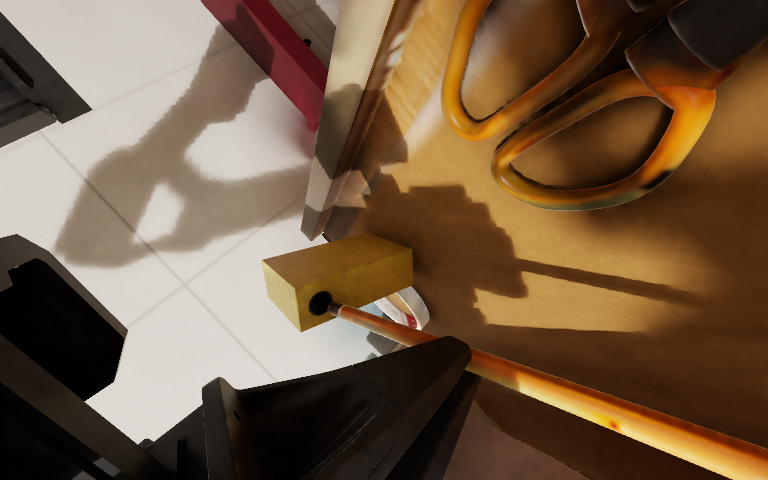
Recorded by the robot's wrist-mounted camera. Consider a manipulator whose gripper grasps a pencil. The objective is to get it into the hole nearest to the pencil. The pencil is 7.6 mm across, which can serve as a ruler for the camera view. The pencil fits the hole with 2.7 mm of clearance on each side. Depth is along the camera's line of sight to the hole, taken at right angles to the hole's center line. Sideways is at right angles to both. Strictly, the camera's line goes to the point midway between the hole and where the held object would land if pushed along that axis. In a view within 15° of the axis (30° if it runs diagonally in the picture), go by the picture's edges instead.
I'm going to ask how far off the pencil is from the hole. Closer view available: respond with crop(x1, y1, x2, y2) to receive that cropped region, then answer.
crop(280, 270, 380, 370)
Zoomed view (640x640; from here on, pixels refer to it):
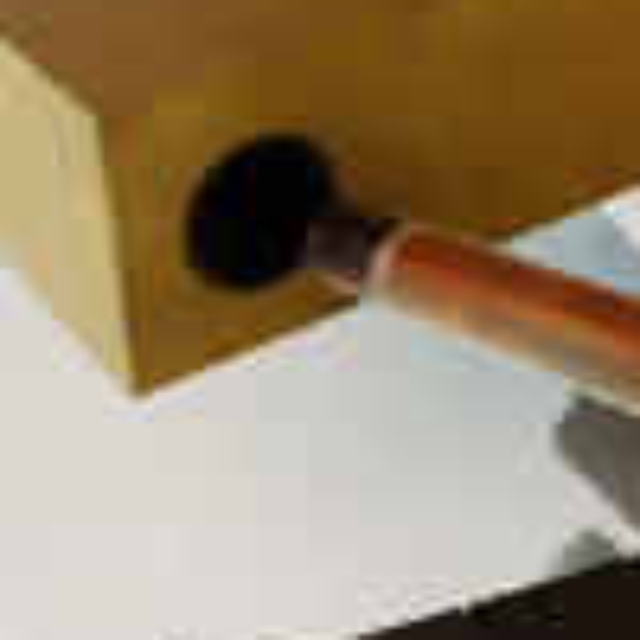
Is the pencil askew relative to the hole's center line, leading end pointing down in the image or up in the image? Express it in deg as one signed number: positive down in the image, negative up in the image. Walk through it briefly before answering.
Leading end at (331, 238)
30 mm back along its center line: (541, 317)
If it were straight, that would be at (525, 394)
The difference has a component of 69.1 px up in the image
At about 13.56 px/mm, that's 69.1 / 13.56 = 5.1 mm
Its tail end leans asin(5.1 / 30) = 10° that way, so its leading end points down in the image
=> 10
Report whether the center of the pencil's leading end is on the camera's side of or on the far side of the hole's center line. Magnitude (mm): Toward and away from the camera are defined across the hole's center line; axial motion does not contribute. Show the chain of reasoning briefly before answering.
Leading end at (331, 238), hole at (262, 213)
Gap along the axis ≈ 2.8 mm
Pushed straight in, it lands at (315, 226)
Its miss has a component of 49.4 px away from the camera
Scale that way ≈ 8.99 px/mm
Offset = 49.4 / 8.99 = 5.5 mm
=> 5.5 mm to the far side
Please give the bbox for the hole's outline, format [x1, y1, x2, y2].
[193, 143, 327, 282]
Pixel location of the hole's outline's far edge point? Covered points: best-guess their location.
(307, 249)
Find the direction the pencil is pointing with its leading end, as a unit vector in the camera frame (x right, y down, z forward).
[-0.66, -0.04, 0.75]
